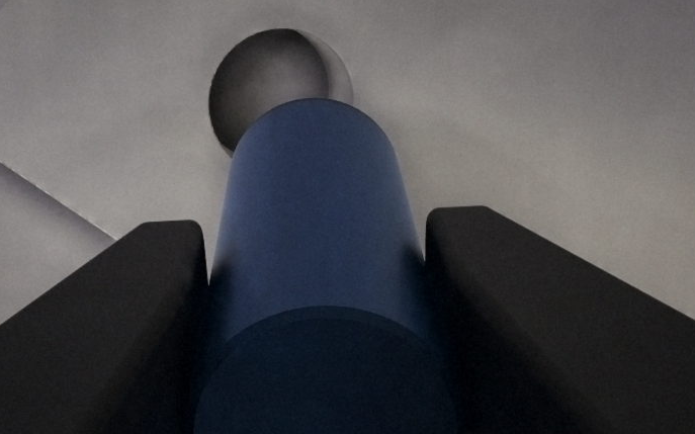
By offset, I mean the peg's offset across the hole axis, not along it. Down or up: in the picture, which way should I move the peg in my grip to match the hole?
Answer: up
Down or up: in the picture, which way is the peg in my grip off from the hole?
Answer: down
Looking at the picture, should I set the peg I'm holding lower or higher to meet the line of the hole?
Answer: higher
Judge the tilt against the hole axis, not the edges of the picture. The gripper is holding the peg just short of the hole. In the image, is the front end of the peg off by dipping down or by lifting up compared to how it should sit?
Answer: up
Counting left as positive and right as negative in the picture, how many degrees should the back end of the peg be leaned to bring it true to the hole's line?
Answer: -11°
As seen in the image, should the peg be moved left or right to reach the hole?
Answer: Right
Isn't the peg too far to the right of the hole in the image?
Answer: No
